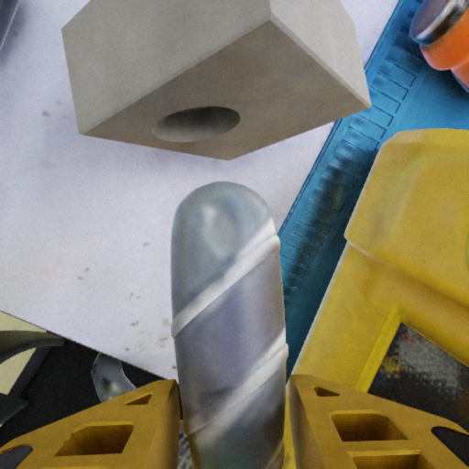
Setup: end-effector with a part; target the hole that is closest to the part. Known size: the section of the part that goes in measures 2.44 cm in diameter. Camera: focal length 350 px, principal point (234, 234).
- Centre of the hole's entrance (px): (197, 126)
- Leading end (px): (220, 184)
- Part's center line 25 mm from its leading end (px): (226, 287)
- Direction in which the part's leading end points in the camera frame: [-0.06, -0.99, 0.14]
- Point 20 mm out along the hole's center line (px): (209, 192)
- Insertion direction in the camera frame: [-0.18, -0.98, 0.05]
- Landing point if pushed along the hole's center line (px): (205, 100)

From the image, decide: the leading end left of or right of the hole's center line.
Right

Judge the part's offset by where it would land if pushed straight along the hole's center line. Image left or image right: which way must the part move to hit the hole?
Image left

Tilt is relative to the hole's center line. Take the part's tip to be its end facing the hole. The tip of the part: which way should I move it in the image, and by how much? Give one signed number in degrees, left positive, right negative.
7°

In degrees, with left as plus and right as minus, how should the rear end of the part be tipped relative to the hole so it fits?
-7°

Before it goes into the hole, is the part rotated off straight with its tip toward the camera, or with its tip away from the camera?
It's rotated with its tip away from the camera.

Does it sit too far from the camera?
No.

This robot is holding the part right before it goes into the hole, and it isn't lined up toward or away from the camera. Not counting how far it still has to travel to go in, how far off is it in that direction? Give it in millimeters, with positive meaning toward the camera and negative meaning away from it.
+16 mm
